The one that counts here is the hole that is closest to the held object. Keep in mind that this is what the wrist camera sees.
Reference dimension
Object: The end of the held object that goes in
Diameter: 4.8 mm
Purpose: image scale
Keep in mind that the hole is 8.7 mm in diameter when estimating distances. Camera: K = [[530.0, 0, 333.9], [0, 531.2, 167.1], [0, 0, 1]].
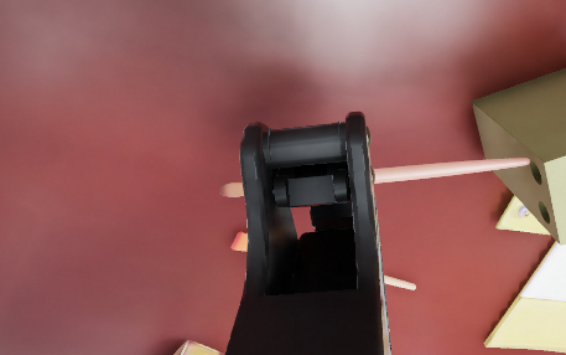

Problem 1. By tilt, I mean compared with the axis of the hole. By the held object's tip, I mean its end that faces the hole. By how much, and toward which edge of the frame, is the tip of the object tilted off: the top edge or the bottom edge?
14° toward the bottom edge

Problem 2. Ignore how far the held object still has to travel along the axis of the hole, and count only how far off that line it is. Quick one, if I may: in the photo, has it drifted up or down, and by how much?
Up, 4.5 mm

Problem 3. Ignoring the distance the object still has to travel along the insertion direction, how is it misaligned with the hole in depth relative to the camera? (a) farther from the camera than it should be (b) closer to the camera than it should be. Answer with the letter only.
b

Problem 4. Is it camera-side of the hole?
Yes.
